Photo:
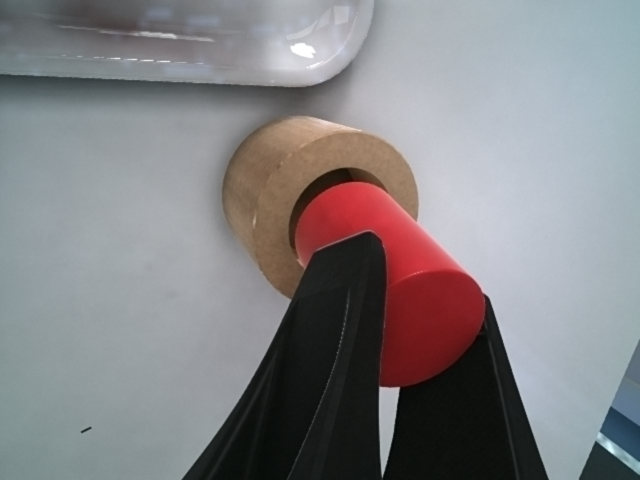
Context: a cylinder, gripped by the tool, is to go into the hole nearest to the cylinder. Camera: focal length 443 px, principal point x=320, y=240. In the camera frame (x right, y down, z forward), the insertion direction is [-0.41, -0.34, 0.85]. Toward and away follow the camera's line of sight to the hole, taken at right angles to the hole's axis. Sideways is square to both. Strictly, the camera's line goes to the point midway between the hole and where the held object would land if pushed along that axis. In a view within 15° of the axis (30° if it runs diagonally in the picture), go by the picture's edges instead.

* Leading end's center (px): x=347, y=232
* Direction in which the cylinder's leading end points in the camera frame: [-0.28, -0.49, 0.83]
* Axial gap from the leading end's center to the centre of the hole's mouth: 12.6 mm
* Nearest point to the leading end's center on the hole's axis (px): x=360, y=236
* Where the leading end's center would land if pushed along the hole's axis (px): x=330, y=220
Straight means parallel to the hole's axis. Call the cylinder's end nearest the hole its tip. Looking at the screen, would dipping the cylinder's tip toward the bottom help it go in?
Yes
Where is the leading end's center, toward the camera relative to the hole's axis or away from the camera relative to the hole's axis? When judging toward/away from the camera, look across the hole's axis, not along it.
Toward
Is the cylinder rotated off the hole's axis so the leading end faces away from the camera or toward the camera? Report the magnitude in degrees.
Away, 1°
